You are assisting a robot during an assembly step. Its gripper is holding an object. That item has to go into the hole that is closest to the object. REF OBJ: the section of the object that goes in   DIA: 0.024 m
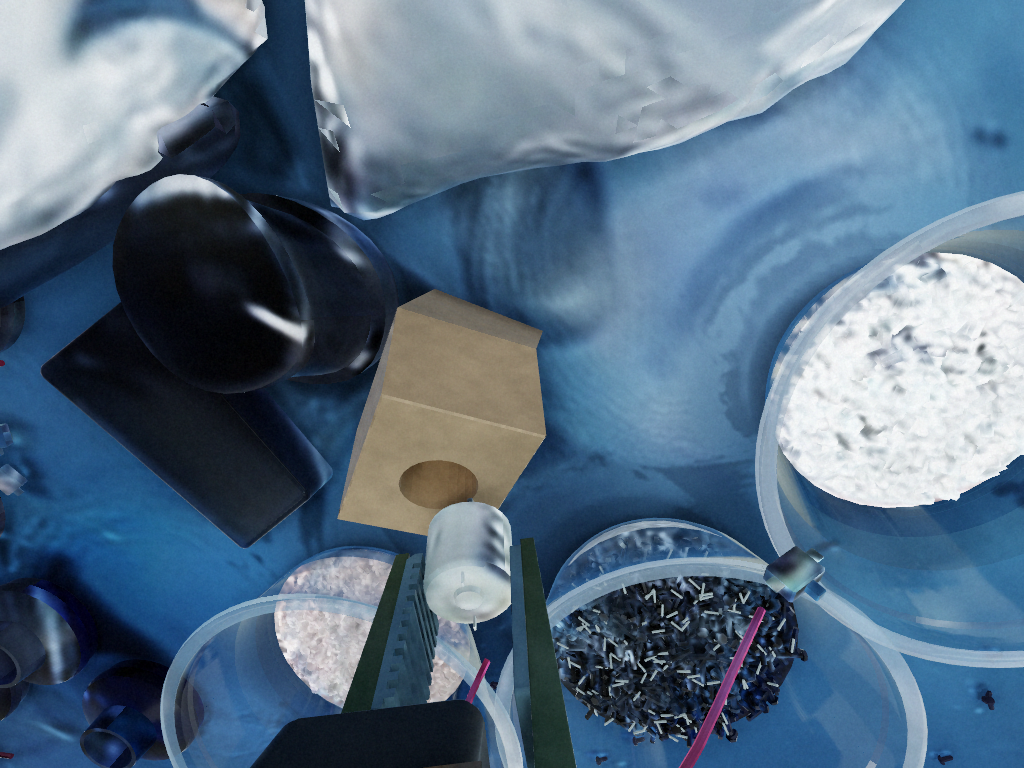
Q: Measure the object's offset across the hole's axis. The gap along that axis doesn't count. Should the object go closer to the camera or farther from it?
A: Farther
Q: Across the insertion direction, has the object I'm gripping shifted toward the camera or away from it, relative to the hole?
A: It has shifted toward the camera.
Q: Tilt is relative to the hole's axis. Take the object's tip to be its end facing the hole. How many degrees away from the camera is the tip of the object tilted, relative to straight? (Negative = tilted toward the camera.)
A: 12°
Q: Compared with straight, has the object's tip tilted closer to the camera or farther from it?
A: Farther from the camera.
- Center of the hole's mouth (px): (438, 485)
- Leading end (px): (470, 499)
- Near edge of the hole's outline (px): (439, 460)
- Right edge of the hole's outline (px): (478, 486)
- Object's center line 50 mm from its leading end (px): (468, 645)
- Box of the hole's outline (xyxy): [398, 460, 478, 509]
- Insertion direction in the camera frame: [-0.04, -0.67, 0.74]
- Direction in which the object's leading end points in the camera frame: [-0.05, -0.51, 0.86]
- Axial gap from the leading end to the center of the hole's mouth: 6.7 mm
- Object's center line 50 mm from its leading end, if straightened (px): (467, 667)
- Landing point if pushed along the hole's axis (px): (470, 482)
